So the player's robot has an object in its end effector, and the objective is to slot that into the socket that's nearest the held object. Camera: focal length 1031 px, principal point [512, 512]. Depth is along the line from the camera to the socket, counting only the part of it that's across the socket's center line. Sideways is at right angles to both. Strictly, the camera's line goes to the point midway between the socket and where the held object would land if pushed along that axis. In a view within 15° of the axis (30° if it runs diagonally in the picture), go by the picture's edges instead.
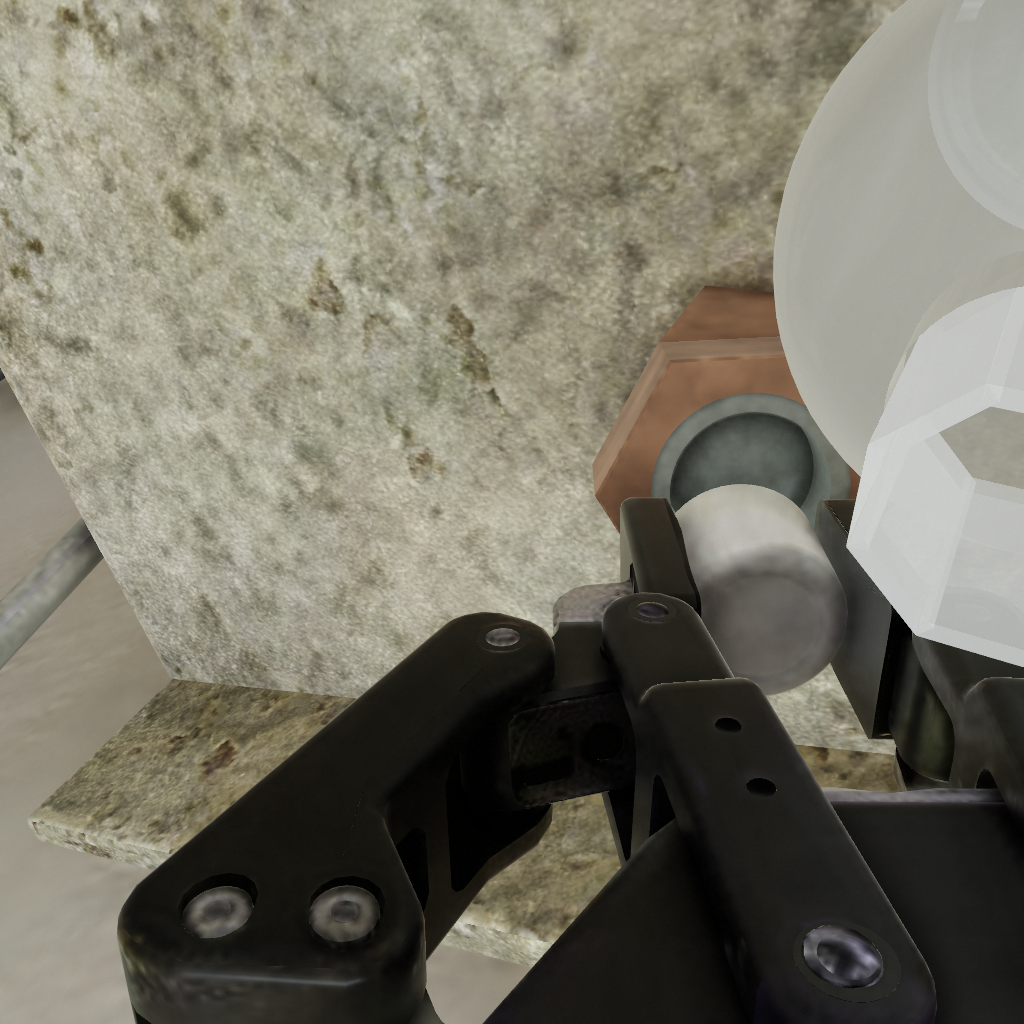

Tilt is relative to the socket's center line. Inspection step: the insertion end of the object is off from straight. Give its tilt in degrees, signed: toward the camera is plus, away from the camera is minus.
6°
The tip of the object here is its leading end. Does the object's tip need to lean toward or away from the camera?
It needs to lean away from the camera.
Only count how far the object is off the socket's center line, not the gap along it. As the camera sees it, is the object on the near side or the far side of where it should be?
the far side
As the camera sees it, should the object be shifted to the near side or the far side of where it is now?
the near side
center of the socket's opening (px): [750, 490]
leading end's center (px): [735, 556]
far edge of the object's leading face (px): [770, 617]
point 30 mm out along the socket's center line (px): [781, 539]
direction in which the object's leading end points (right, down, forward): [0.04, -0.39, 0.92]
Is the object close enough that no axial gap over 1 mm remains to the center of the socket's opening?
no
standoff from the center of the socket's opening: 23.4 mm
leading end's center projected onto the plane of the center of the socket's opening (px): [716, 516]
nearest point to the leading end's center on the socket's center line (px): [773, 527]
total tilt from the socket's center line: 7°
